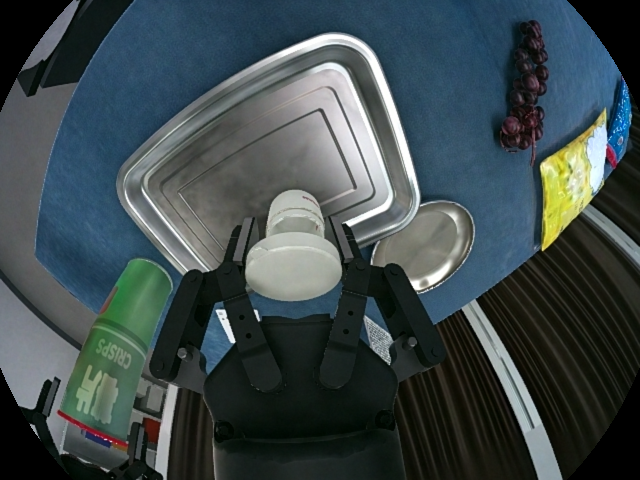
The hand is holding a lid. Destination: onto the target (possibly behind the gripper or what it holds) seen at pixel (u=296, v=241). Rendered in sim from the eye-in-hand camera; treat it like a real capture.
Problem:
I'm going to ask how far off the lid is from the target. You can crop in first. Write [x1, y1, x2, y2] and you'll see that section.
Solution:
[190, 160, 390, 360]
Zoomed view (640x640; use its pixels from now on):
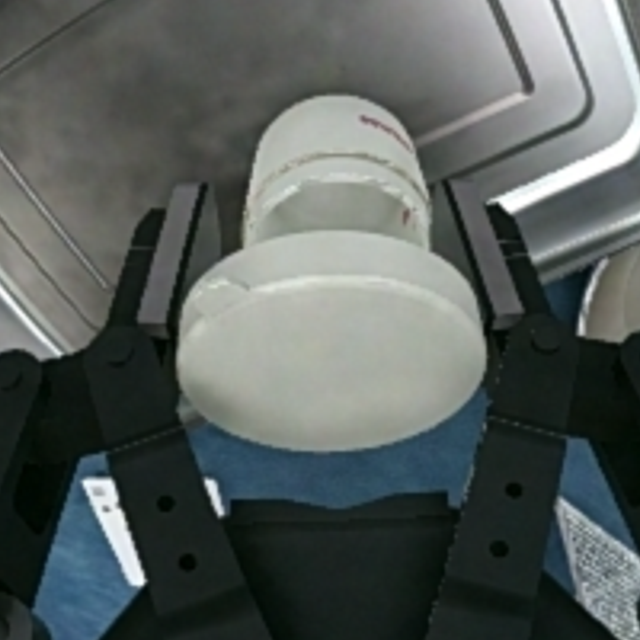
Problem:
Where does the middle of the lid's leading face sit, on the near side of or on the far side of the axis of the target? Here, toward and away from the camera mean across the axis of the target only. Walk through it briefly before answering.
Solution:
Leading end at (330, 333), target at (339, 259)
Gap along the axis ≈ 42.7 mm
Pushed straight on, it lands at (326, 208)
Its miss has a component of 52.1 px to the near side
Scale that way ≈ 3.66 px/mm
Offset = 52.1 / 3.66 = 14.2 mm
Answer: near side
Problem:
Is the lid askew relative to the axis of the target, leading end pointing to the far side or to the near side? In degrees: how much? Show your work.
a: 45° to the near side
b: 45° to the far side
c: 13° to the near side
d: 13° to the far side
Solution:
If it were straight, the lid would be seen about 41° from end-on
It's seen about 54° from end-on
Its rear end leans 54 - 41 = 13° to the far side, so its leading end points to the near side
Answer: c
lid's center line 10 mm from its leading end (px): (332, 380)
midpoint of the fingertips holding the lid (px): (325, 221)
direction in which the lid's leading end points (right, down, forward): [-0.11, -0.74, 0.66]
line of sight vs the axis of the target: 35°
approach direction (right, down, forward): [-0.11, -0.57, 0.81]
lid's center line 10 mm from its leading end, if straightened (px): (331, 371)
